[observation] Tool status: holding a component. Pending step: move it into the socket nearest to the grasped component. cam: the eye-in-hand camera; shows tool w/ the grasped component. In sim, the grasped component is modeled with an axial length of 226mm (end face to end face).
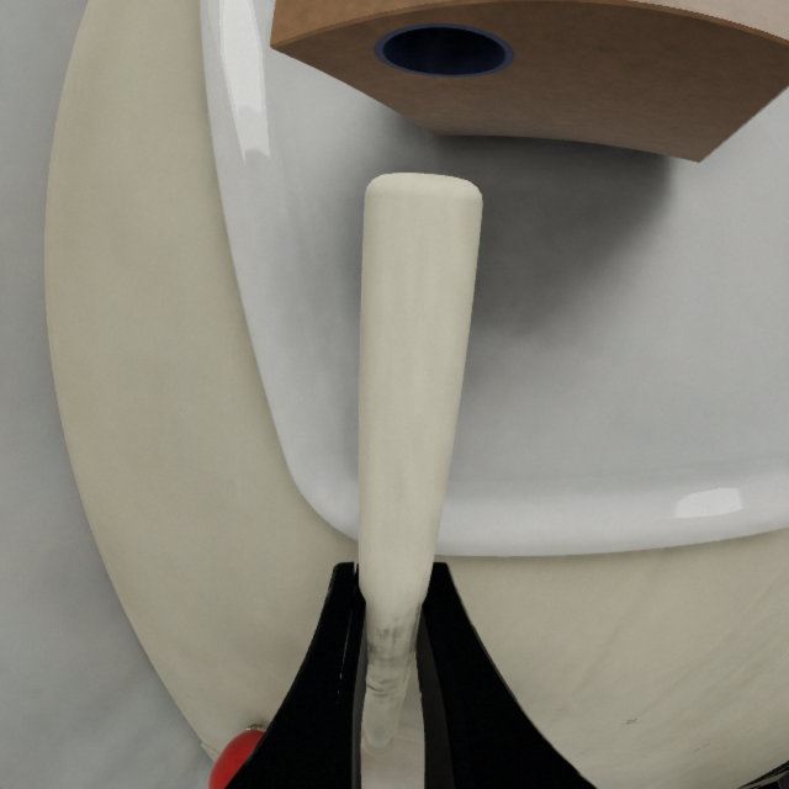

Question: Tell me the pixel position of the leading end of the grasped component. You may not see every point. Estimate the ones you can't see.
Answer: (425, 176)

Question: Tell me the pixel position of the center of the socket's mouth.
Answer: (444, 53)

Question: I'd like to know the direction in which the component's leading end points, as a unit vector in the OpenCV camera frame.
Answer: [0.05, -0.89, -0.45]

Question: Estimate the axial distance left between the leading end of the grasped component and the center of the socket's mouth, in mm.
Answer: 18.7

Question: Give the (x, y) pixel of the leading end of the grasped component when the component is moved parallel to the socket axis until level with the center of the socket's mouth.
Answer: (431, 43)

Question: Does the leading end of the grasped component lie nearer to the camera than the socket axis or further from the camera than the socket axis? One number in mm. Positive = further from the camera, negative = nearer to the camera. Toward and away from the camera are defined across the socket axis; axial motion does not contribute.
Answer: -2.9

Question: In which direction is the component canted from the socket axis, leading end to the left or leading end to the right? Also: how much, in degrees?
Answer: 1° right

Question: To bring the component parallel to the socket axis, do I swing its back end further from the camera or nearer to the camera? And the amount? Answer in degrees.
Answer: 4° nearer

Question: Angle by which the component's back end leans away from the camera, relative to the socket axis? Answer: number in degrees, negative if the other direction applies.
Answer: 4

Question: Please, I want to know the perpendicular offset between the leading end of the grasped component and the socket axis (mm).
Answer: 3.4
